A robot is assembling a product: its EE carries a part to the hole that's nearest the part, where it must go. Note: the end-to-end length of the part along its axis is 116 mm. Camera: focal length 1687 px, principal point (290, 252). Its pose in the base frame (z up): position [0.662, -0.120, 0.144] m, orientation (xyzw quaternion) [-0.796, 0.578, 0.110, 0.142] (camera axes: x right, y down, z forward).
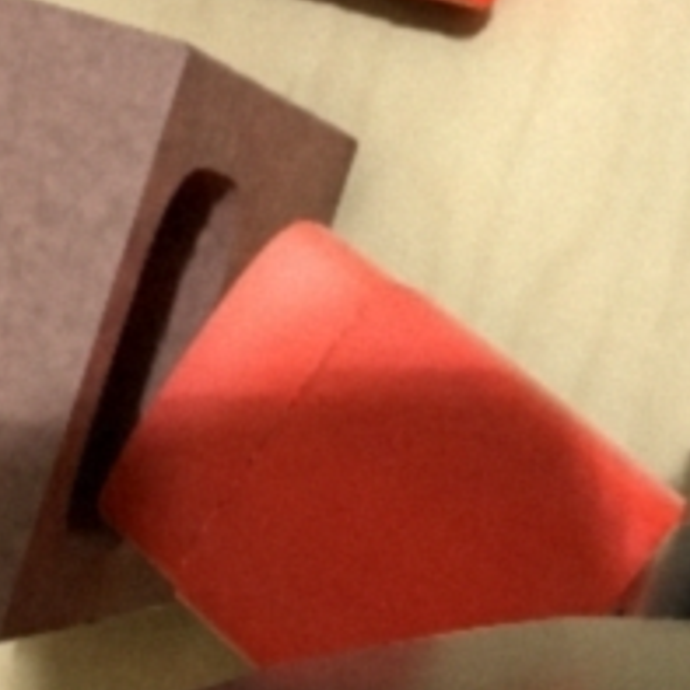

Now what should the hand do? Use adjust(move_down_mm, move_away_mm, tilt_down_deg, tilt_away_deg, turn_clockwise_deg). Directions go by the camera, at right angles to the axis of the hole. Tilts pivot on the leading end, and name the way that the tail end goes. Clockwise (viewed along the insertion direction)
adjust(1.5, -0.3, -19, 3, 0)
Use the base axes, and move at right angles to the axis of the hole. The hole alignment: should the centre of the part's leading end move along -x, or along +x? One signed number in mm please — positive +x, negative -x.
-1.5
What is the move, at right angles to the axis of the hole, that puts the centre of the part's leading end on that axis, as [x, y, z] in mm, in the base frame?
[-1.5, 0.0, 0.4]
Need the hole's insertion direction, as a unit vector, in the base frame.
[0.00, 1.00, 0.00]
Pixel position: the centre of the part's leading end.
(214, 369)
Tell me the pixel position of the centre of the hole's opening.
(156, 363)
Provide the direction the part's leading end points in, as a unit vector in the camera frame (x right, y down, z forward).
[-0.72, -0.56, 0.41]
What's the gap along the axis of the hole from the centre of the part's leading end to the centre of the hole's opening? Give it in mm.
6.8 mm
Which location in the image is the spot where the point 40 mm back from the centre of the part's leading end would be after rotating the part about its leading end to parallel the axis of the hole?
(550, 491)
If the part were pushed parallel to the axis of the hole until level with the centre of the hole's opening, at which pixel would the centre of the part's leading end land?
(161, 350)
